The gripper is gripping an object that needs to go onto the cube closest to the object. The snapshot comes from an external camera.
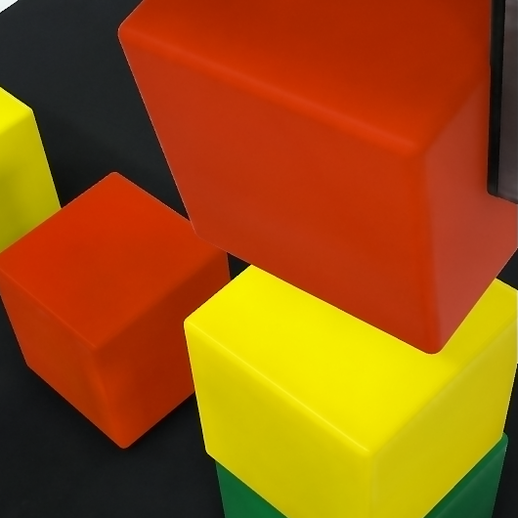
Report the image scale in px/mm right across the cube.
5.1
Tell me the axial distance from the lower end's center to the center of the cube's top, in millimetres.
34.0 mm
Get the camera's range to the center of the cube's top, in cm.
22.0 cm
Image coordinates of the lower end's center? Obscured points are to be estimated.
x=390, y=191
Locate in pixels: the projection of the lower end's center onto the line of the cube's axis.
x=354, y=180
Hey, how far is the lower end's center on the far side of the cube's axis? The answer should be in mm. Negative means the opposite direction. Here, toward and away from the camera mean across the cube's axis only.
-2.6
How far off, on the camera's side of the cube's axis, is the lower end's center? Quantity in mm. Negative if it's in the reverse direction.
2.6
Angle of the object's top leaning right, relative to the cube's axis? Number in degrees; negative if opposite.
-6
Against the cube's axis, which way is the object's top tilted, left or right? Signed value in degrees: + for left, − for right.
6
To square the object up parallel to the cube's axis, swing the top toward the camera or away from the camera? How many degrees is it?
away, 8°
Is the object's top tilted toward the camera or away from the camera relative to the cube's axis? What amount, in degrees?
toward, 8°
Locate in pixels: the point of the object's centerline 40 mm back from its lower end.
x=368, y=12
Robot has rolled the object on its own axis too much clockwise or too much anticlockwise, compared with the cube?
anticlockwise
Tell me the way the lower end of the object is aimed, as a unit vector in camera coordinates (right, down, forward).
[0.27, 0.49, 0.83]
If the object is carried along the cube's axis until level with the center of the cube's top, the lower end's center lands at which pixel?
x=385, y=318
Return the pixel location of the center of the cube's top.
x=353, y=307
